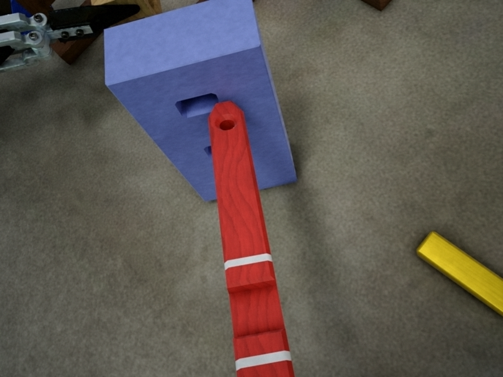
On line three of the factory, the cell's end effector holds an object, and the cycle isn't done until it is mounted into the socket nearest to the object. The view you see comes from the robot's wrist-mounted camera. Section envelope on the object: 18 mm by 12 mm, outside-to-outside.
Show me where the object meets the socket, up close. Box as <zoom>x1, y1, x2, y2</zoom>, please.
<zoom>140, 60, 300, 220</zoom>
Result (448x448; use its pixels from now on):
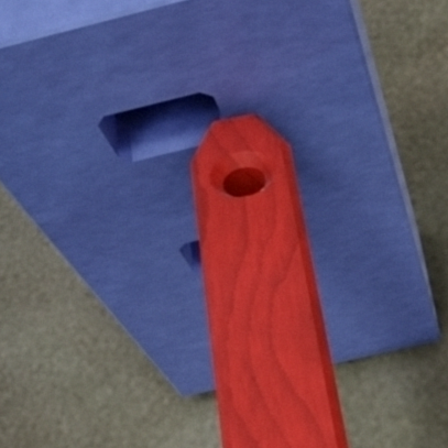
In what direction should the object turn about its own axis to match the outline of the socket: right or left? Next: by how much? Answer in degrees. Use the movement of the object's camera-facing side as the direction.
Left, 7°
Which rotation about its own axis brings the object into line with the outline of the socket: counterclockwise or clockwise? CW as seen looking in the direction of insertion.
Counterclockwise
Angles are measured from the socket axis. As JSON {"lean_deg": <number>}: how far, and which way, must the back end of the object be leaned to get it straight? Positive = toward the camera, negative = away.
{"lean_deg": -16}
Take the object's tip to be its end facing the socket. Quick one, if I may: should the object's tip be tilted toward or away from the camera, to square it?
Toward
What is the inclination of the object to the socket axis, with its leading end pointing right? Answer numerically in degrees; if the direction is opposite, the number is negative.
0
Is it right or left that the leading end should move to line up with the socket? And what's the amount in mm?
Left, 13.3 mm
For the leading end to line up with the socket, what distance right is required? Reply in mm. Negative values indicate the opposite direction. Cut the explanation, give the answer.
-13.3
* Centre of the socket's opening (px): (164, 128)
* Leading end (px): (238, 137)
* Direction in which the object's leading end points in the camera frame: [-0.14, -0.75, 0.64]
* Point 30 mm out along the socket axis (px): (182, 269)
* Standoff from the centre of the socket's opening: 4.0 mm
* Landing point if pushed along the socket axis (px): (235, 119)
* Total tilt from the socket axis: 16°
